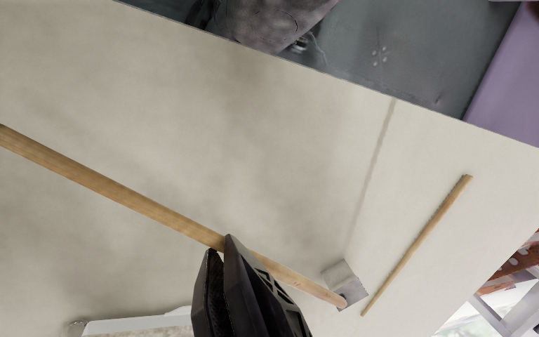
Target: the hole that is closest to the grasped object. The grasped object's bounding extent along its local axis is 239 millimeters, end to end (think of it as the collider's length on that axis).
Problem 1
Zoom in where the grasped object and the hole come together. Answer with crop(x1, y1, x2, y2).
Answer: crop(300, 237, 400, 337)
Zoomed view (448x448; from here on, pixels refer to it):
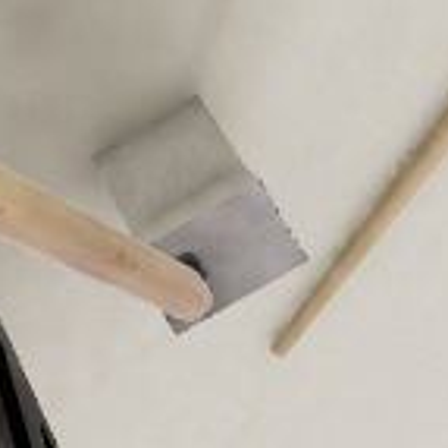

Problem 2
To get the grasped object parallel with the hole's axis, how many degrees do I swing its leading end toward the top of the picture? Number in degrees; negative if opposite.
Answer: 16

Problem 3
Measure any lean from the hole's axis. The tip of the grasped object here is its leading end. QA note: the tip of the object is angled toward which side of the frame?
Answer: Right

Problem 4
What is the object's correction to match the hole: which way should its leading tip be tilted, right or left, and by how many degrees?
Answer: Left, 21 degrees

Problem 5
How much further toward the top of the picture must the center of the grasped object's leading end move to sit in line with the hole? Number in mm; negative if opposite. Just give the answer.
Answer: 0.5

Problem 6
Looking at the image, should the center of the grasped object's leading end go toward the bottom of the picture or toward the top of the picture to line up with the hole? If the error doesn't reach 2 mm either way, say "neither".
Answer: neither
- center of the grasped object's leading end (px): (193, 297)
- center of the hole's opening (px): (185, 278)
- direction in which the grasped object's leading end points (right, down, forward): [0.54, 0.52, 0.67]
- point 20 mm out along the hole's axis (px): (189, 295)
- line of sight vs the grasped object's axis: 21 degrees

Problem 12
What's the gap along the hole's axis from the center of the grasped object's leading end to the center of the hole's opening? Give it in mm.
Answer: Hard to tell from nearly end-on: roughly 0 to 27 mm. A look from the side would help.
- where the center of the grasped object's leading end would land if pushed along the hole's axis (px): (189, 281)
